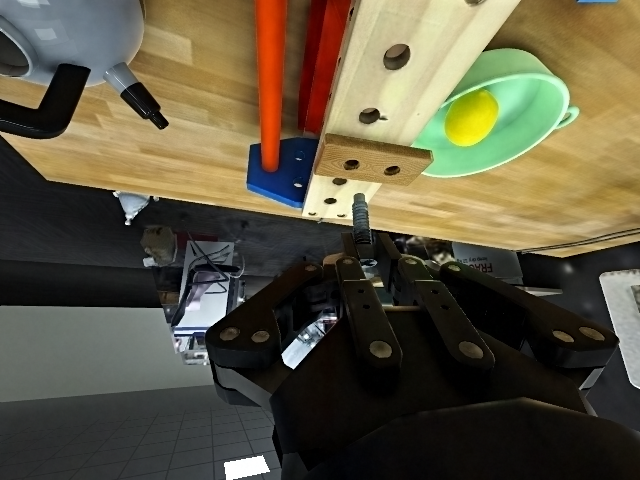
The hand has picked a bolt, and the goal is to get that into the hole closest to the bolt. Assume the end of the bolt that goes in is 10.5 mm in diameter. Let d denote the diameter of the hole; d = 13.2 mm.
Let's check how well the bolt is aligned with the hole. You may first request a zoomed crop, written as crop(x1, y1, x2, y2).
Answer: crop(290, 100, 430, 240)
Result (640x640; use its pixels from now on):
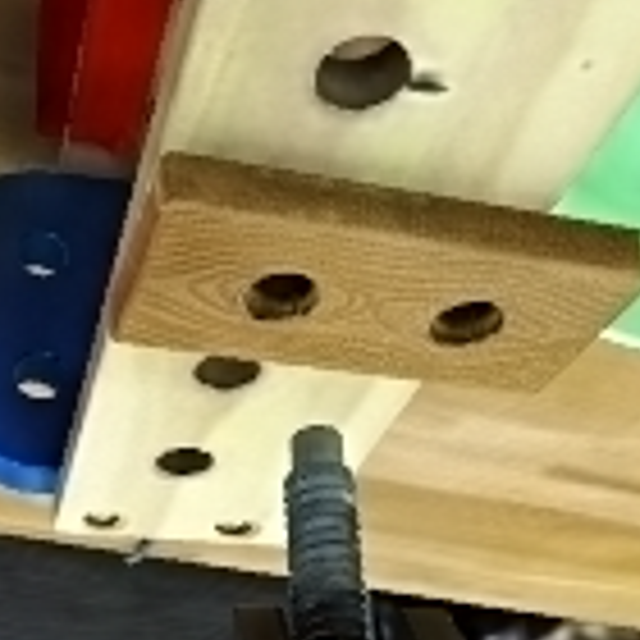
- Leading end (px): [315, 438]
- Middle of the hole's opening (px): [281, 298]
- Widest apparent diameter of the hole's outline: 76 px
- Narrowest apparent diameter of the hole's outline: 45 px
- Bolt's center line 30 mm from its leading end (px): [328, 607]
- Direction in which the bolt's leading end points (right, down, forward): [0.00, -0.91, 0.42]
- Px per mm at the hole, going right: 5.7
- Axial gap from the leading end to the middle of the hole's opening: 3.3 cm
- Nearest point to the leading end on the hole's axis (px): [293, 465]
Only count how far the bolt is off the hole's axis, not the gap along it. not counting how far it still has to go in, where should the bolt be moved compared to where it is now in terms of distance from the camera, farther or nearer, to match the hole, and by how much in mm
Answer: farther, 8 mm
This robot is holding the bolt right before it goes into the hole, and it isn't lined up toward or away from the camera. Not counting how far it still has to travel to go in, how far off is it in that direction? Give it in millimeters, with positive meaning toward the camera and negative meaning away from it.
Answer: +8 mm
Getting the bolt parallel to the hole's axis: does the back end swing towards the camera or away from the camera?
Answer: Away
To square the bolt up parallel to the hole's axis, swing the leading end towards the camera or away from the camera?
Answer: Towards
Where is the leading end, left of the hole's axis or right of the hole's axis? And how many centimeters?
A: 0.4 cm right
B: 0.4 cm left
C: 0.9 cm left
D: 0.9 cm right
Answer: A
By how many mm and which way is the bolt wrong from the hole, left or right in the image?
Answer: 4 mm right
